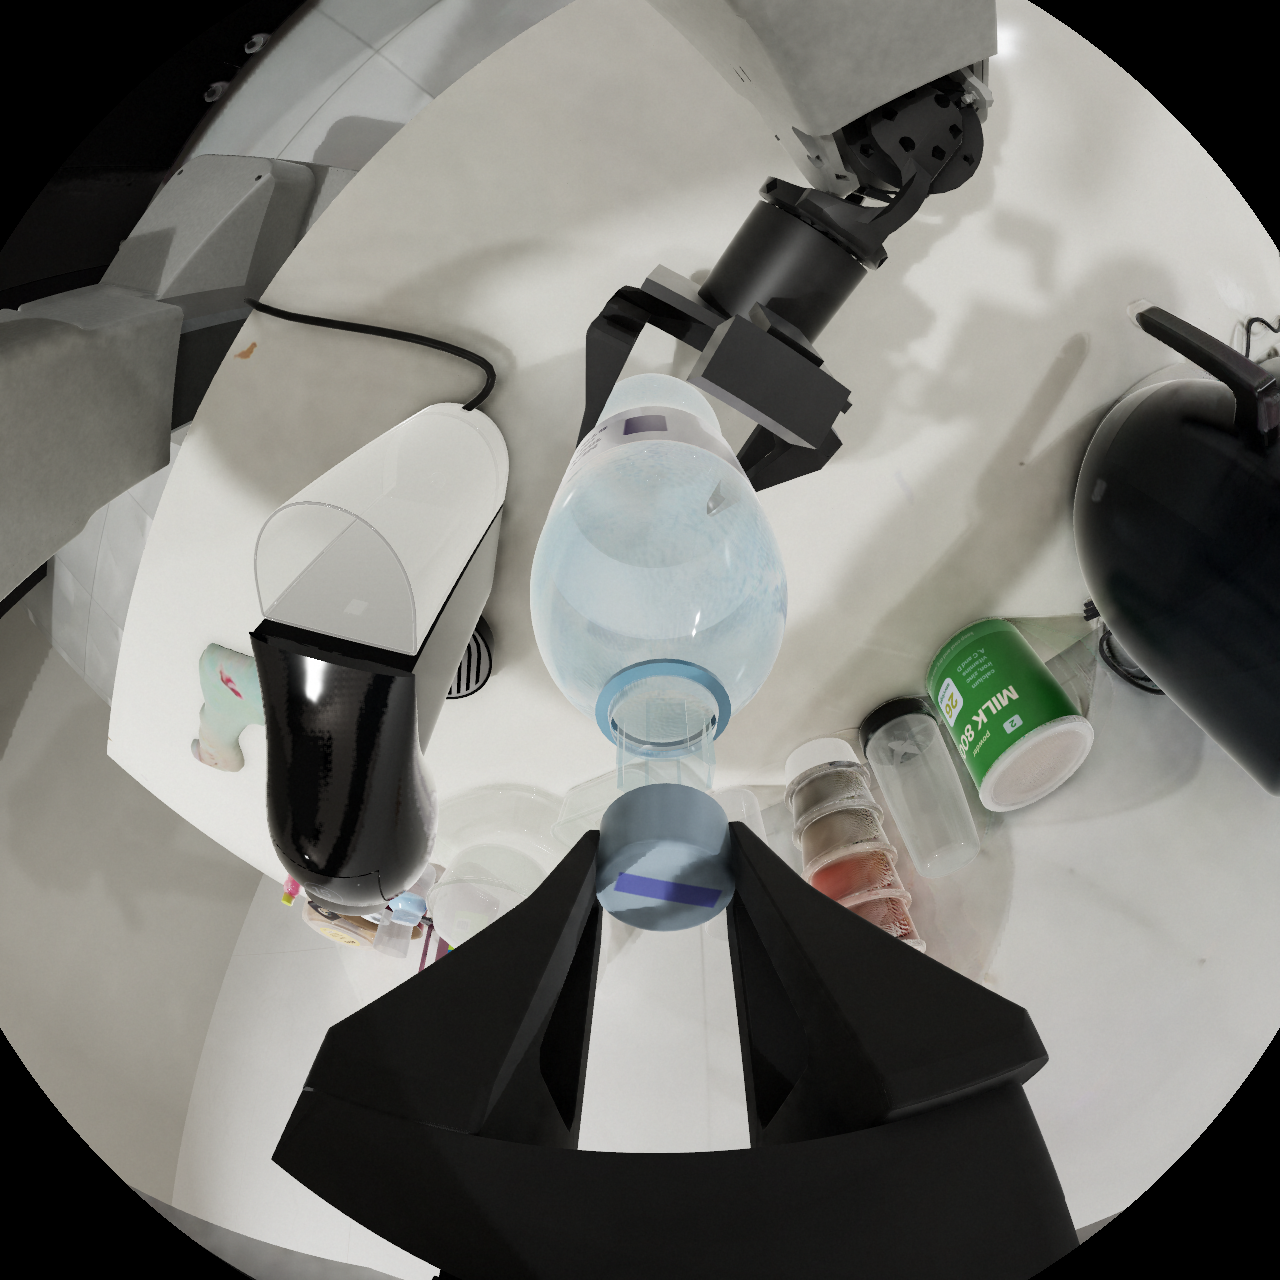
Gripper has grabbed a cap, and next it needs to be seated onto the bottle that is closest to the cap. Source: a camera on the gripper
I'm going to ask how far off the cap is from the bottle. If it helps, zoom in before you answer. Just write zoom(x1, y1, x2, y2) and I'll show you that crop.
zoom(550, 700, 850, 1000)
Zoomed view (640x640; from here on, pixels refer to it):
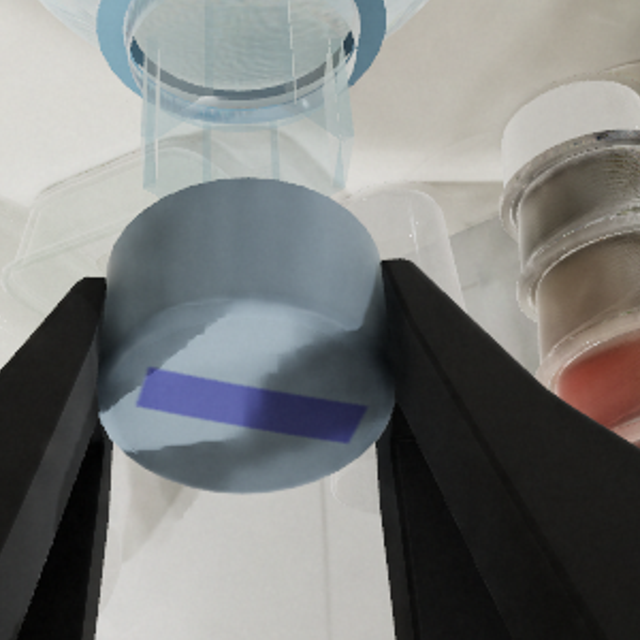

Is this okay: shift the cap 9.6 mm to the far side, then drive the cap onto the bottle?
Not yet. That move goes the wrong way. Swing the cap's rear end 17.2° to the far side, pivoting on its leading end. Shift the cap 9.6 mm to the near side. Then guide it straight on.
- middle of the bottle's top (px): (246, 163)
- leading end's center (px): (244, 287)
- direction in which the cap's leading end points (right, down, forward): [0.03, -0.35, 0.94]
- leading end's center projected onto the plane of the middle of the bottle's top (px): (242, 217)
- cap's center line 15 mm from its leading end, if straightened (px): (247, 418)
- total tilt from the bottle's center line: 17.2°
